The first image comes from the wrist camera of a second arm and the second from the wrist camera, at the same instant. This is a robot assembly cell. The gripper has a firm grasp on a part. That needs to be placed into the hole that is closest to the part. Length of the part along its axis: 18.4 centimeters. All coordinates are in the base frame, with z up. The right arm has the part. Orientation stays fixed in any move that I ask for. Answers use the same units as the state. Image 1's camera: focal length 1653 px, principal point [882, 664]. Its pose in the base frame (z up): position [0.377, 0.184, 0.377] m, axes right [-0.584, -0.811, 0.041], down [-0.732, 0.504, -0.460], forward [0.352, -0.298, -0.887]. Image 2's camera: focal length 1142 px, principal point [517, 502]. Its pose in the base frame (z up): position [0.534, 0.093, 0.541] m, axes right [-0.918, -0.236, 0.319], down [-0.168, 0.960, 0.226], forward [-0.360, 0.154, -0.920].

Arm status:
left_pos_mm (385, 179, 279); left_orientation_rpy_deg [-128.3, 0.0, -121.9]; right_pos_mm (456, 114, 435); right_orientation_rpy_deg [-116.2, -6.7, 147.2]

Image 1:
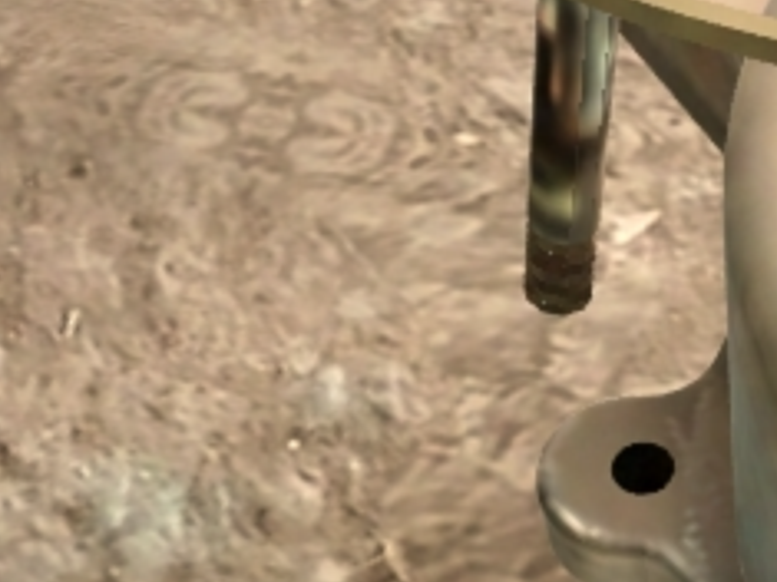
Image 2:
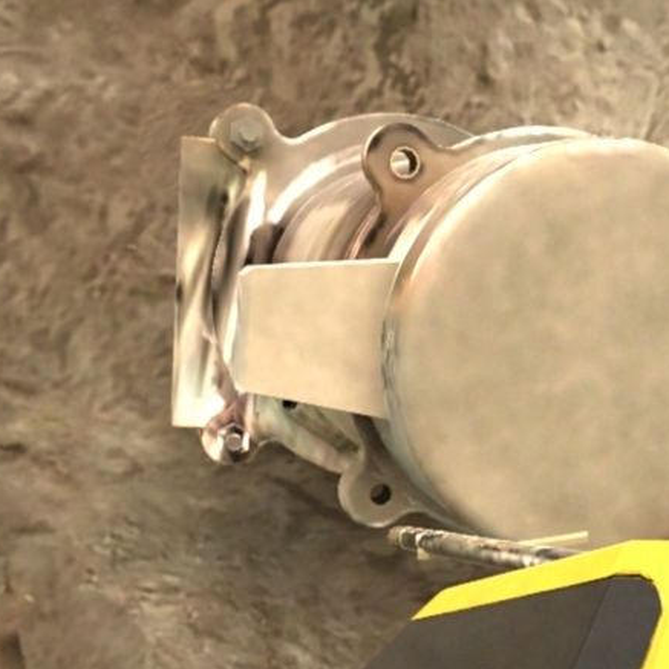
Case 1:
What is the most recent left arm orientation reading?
[-128.3, 0.0, -121.9]
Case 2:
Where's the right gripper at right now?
(456, 114, 435)
